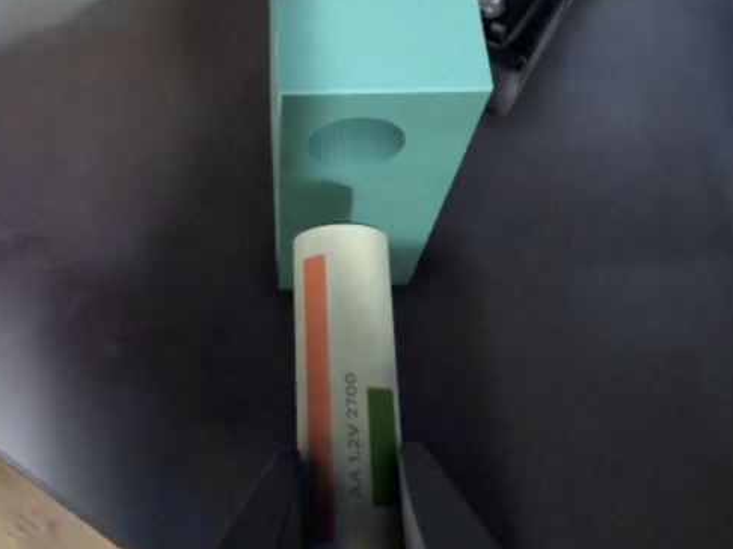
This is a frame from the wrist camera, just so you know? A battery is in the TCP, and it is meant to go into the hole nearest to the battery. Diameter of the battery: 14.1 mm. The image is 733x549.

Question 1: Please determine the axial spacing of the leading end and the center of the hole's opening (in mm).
23 mm
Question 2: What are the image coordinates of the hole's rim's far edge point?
[357, 168]
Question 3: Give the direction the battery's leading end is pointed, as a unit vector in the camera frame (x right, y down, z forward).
[-0.04, -0.93, 0.37]
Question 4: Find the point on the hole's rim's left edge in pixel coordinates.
[306, 148]
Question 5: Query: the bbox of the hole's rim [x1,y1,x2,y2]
[306, 117, 405, 168]
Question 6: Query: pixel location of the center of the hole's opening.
[355, 144]
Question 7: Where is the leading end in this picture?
[340, 236]
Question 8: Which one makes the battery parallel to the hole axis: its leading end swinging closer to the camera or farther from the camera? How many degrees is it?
farther, 2.6°
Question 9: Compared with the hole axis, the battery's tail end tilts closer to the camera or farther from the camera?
farther
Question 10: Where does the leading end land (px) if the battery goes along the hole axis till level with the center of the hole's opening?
[330, 108]
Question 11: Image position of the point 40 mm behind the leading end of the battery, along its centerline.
[352, 518]
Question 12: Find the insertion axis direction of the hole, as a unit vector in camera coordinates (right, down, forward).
[-0.07, -0.91, 0.41]
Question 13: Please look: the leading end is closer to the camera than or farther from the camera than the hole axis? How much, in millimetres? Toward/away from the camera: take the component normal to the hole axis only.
closer, 12 mm
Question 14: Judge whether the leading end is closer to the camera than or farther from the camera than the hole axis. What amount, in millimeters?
closer, 12 mm
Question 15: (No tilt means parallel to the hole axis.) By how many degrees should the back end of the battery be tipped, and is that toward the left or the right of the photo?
1.8°, toward the right.
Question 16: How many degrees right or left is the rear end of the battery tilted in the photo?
1.8° left.
